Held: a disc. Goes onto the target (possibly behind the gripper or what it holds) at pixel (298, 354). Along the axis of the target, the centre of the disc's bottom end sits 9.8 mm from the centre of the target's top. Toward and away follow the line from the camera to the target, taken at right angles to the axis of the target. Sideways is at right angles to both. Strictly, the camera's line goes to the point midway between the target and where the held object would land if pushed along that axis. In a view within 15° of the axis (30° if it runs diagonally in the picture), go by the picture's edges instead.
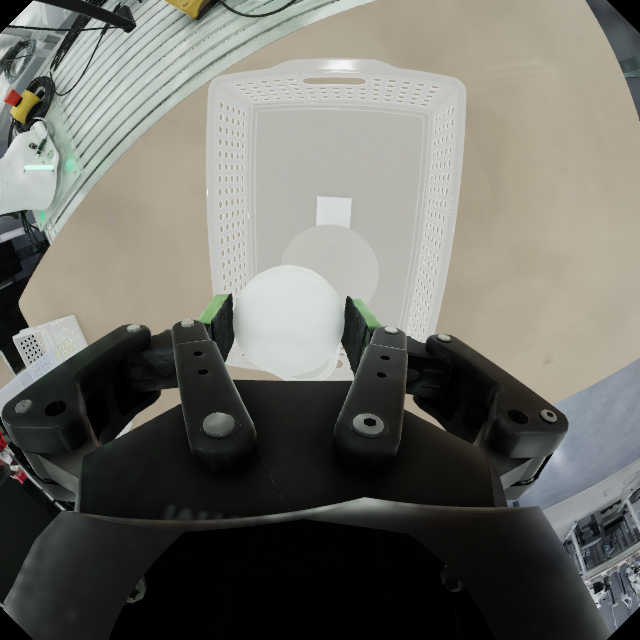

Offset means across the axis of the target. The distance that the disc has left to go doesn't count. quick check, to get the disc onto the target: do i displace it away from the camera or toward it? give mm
away from the camera, 25 mm
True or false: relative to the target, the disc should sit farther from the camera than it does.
True
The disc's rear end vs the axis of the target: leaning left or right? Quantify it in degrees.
right, 9°
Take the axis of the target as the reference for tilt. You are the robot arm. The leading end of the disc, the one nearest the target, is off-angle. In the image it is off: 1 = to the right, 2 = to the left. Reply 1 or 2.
2
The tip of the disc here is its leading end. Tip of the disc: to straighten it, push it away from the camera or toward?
Toward
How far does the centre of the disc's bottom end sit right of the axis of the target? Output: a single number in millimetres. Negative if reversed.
-13
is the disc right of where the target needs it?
no
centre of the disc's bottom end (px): (288, 317)
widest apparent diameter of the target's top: 79 px
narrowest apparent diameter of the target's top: 65 px
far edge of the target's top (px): (285, 382)
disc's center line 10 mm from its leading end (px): (288, 323)
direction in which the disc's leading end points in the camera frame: [-0.11, -0.26, 0.96]
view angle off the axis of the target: 35°
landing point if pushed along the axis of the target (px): (292, 309)
